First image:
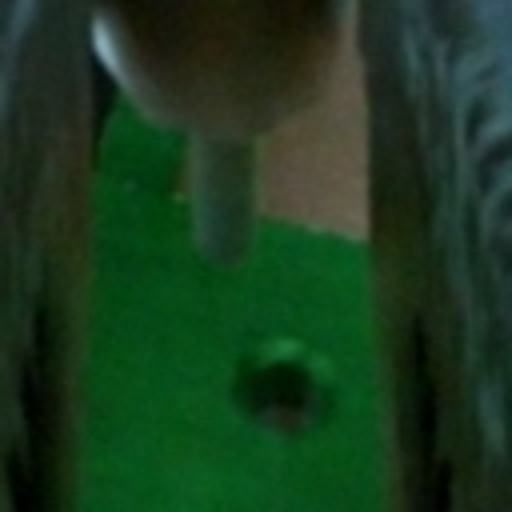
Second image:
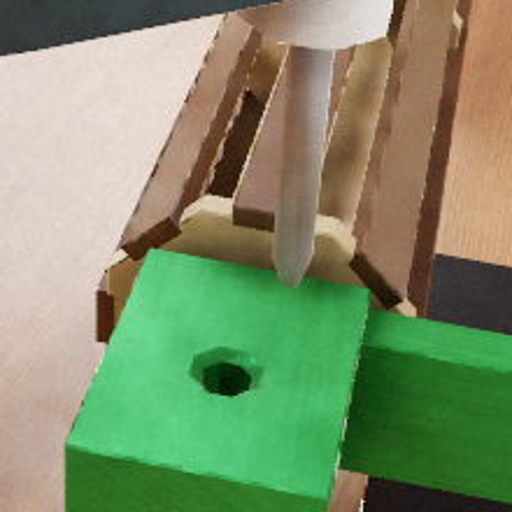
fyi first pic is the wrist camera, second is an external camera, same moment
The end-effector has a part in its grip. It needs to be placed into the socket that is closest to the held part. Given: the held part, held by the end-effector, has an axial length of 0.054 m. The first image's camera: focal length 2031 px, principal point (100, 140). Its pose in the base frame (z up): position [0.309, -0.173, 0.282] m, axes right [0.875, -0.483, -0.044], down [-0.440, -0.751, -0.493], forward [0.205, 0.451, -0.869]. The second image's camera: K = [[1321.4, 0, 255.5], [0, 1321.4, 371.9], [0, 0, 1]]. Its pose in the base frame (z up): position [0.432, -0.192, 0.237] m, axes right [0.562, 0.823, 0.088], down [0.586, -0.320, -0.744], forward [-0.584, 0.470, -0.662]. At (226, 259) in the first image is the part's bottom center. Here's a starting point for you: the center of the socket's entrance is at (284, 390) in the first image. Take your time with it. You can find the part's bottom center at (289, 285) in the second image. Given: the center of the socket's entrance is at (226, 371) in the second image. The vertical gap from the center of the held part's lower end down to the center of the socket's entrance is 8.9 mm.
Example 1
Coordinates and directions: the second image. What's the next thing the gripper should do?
Shift the part 5.8 mm to the left and 5.4 mm nearer to the camera. Then push it straight in.
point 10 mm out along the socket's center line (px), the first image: (289, 336)
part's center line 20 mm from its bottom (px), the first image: (224, 130)
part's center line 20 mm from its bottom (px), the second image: (304, 126)
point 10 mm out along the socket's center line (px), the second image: (233, 301)
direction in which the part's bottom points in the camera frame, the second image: [-0.06, 0.75, 0.65]
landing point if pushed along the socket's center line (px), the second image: (281, 346)
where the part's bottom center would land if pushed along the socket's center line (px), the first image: (224, 311)
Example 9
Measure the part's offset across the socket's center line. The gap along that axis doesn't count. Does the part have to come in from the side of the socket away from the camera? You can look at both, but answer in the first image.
Yes
